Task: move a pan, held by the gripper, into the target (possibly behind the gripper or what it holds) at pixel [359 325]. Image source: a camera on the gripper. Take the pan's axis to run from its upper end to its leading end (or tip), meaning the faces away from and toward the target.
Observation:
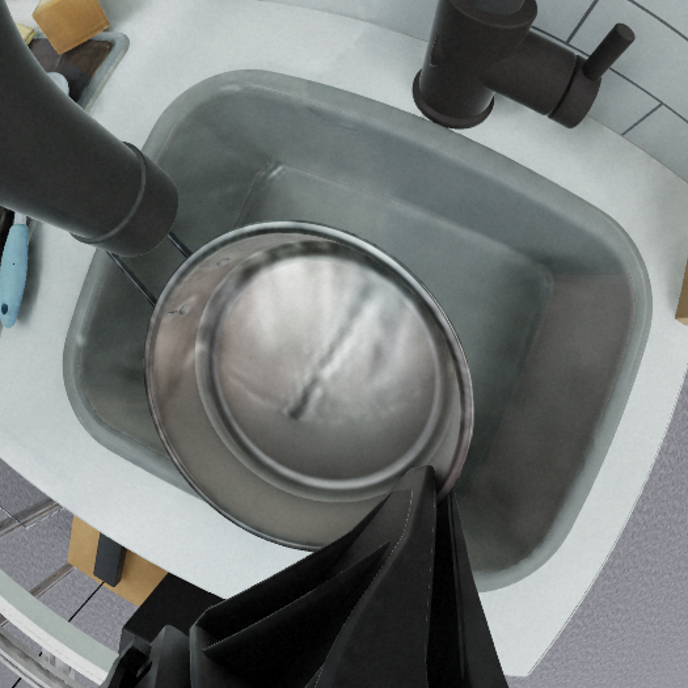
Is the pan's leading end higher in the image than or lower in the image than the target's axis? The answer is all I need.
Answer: Lower
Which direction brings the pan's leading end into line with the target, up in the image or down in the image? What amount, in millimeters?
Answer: Up, 18 mm
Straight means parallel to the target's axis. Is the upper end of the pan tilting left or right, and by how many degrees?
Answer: Left, 13 degrees
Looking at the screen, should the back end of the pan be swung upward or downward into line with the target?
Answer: upward
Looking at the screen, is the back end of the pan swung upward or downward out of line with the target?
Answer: downward
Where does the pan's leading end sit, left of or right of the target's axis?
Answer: Left
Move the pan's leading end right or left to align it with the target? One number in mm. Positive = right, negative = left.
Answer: 13
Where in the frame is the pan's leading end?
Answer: [318, 377]
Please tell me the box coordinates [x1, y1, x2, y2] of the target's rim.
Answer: [63, 72, 654, 590]
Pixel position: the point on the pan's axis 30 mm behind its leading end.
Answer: [281, 412]
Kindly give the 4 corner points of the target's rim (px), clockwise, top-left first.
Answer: [202, 72], [654, 257], [519, 590], [63, 400]
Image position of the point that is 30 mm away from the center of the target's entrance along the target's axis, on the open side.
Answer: [359, 322]
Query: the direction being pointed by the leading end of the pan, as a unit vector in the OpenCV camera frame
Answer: [0.24, -0.22, 0.95]
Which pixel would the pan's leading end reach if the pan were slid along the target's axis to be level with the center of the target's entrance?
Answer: [323, 373]
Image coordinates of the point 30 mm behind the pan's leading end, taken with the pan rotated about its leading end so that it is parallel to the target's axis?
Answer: [306, 388]
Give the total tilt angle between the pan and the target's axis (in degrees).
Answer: 19 deg
